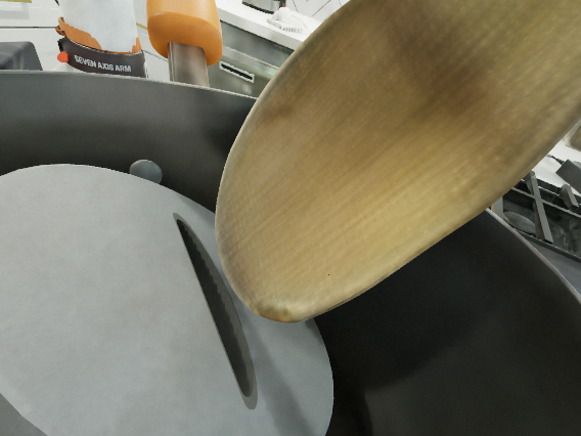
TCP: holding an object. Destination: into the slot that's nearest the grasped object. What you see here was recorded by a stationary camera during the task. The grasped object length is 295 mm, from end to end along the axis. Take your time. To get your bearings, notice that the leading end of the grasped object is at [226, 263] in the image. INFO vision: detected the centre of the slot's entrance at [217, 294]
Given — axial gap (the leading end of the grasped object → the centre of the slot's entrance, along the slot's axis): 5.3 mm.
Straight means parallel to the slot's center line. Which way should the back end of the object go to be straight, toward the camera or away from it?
Away from the camera, by 7°.
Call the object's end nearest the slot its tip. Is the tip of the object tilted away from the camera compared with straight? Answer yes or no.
yes
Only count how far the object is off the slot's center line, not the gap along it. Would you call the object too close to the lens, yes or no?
No
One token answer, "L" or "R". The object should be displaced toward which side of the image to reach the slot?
R
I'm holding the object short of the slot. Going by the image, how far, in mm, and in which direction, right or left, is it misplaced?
3.9 mm, left
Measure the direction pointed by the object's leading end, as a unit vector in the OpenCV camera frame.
[-0.74, 0.51, 0.43]
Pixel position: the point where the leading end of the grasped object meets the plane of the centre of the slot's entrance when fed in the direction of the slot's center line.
[215, 275]
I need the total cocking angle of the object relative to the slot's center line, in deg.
8
